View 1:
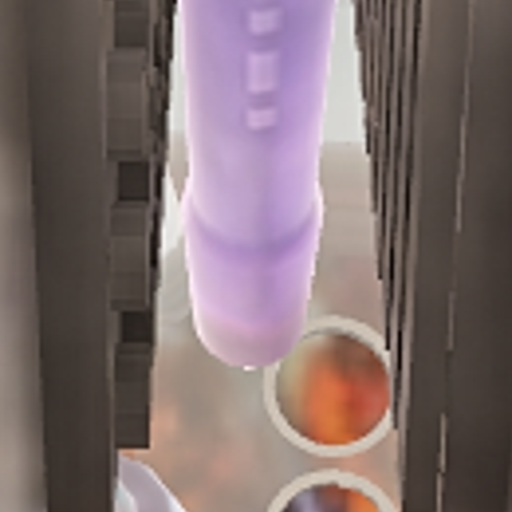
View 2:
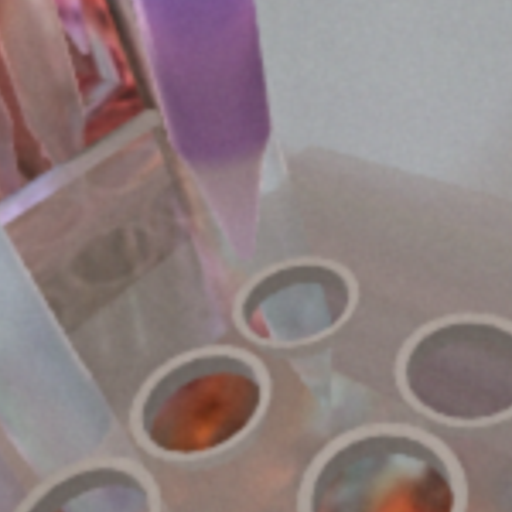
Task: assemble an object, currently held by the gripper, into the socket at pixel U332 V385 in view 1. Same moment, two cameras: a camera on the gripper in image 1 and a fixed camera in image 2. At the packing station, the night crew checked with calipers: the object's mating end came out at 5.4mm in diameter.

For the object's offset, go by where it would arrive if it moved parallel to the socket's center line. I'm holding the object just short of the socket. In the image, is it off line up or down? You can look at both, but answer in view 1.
up
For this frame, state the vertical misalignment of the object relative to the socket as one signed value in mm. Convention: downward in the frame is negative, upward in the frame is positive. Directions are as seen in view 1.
+2.2 mm
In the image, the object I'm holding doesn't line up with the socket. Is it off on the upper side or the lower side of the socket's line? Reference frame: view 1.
upper
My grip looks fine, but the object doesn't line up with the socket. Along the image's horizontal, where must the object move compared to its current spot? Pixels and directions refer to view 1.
To the right of it.
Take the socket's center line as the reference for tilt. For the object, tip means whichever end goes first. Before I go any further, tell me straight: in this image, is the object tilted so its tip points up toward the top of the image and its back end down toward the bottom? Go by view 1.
No
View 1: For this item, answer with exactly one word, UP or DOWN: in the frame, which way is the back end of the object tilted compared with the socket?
UP
